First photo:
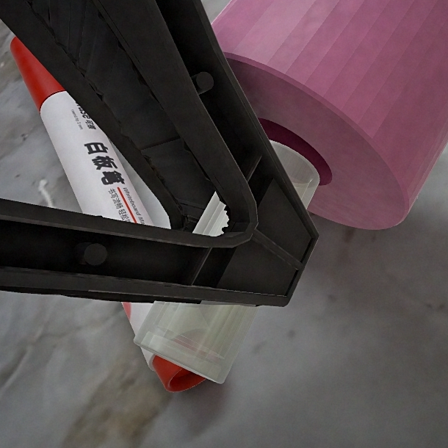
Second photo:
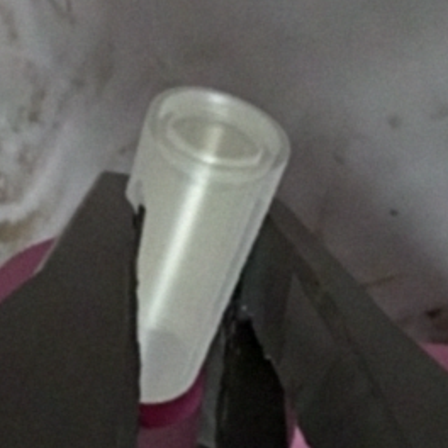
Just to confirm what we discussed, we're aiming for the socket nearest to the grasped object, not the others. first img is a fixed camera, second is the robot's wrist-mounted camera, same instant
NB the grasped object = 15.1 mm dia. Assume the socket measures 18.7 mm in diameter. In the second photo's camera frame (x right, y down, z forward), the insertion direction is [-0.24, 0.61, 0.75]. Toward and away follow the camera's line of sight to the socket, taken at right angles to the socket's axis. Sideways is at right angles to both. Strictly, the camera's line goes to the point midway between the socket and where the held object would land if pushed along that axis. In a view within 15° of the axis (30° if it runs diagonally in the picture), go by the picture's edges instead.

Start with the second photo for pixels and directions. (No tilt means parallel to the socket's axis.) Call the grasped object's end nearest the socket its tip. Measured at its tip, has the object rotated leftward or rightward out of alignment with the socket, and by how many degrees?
Rightward, 7°

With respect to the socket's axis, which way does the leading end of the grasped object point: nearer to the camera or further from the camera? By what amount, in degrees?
2 degrees nearer

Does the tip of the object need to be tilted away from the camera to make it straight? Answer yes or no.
yes
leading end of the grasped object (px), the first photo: (280, 163)
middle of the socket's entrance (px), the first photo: (286, 153)
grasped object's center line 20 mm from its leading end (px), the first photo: (227, 264)
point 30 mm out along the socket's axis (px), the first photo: (185, 299)
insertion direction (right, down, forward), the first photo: [0.50, -0.78, 0.37]
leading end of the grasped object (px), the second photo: (141, 355)
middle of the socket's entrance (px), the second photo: (138, 365)
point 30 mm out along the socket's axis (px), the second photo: (225, 214)
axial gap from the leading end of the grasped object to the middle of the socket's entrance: 2 mm
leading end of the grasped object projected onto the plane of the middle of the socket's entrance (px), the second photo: (136, 364)
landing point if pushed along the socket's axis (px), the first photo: (287, 153)
